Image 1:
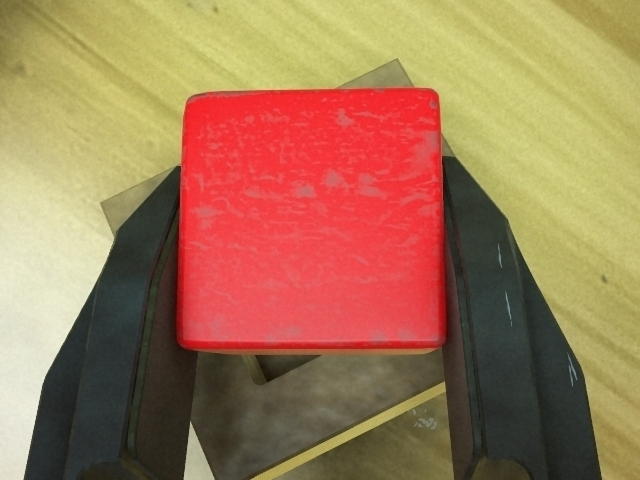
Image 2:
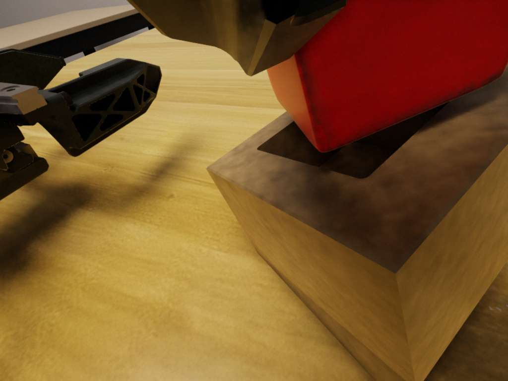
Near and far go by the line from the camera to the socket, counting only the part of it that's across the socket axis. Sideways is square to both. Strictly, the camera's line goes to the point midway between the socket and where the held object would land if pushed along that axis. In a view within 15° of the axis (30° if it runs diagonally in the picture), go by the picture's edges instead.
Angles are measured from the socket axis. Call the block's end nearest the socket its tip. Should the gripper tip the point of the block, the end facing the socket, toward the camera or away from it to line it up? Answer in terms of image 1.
Toward the camera

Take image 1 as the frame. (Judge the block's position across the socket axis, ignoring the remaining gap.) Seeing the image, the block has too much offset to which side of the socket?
The right

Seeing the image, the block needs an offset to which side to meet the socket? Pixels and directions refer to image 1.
The left

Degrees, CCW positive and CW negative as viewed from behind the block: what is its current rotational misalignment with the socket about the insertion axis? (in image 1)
-26°

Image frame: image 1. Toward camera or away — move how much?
3 mm away from the camera.

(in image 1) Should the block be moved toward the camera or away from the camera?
away from the camera

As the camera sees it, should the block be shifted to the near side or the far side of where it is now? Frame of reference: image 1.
the far side
